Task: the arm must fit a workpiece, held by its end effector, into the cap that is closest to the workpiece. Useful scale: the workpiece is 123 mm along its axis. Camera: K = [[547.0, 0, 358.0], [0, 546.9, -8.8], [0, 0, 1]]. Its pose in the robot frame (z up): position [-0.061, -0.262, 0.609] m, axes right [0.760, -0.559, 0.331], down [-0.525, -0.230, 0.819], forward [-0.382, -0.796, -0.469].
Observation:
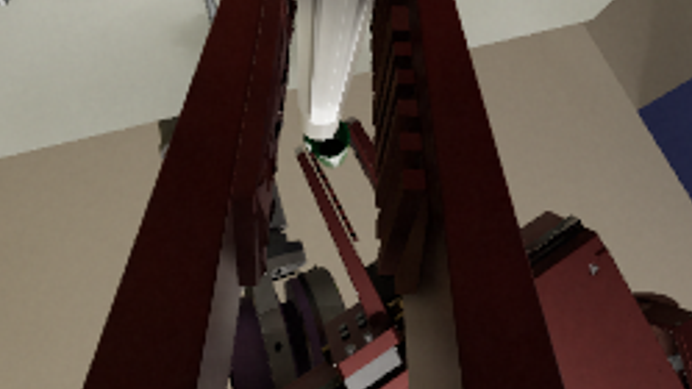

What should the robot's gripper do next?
Swing the workpiece's back end 5° left, pivoting on its leading end. Move the workpiece 2.4 mm right. Then guide it straight in.
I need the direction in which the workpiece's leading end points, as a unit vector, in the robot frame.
[-0.64, -0.76, -0.09]
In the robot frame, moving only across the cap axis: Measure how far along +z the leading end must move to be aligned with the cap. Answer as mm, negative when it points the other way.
+1.1
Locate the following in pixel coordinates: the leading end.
(319, 120)
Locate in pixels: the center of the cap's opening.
(329, 136)
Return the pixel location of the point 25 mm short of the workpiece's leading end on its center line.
(321, 100)
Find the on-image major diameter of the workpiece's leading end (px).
41
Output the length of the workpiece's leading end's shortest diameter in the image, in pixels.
40
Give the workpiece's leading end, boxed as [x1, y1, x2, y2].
[298, 100, 339, 140]
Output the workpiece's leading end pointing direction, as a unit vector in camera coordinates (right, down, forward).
[-0.10, 0.44, 0.89]
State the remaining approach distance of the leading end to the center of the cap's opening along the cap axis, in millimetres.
Hard to tell from nearly end-on: roughly 18 to 41 mm. A look from the side would help.
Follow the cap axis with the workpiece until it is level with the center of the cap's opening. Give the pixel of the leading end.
(323, 135)
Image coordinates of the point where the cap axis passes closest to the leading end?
(326, 121)
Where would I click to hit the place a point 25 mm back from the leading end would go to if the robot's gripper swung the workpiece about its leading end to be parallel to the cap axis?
(314, 103)
